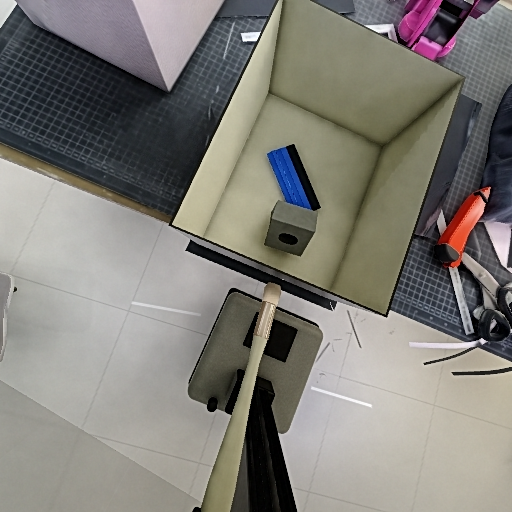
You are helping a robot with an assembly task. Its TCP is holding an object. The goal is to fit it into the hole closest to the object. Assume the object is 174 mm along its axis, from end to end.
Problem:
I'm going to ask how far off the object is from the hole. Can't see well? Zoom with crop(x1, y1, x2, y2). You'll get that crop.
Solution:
crop(220, 190, 390, 360)
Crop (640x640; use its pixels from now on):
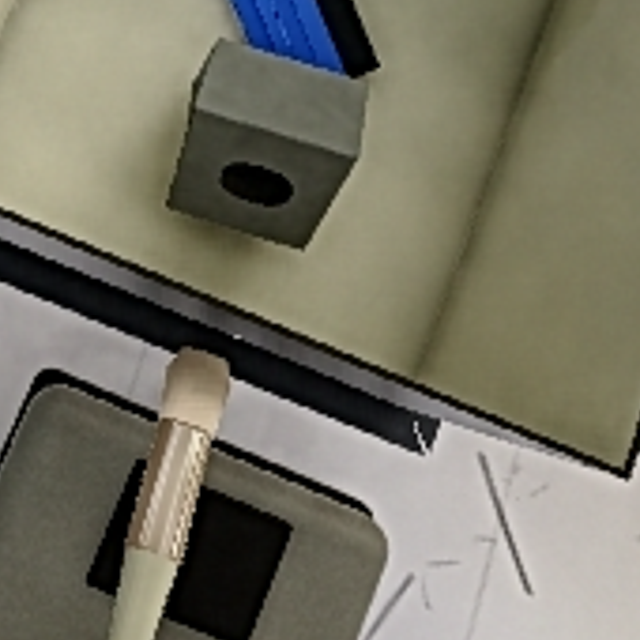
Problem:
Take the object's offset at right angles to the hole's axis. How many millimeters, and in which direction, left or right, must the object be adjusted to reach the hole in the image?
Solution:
2 mm, right
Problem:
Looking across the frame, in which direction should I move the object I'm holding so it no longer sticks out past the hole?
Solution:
To the right.
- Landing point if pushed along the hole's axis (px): [249, 179]
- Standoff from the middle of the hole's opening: 62 mm
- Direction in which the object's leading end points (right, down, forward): [0.28, -0.74, 0.61]
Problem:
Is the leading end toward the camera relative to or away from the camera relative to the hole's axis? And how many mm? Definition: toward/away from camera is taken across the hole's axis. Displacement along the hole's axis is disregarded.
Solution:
Toward, 2 mm
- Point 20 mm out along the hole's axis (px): [243, 235]
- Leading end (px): [204, 357]
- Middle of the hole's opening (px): [255, 185]
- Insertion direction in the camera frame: [0.28, -0.76, 0.59]
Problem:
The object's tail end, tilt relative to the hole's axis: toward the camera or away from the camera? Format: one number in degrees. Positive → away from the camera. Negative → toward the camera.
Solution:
-2
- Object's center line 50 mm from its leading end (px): [150, 563]
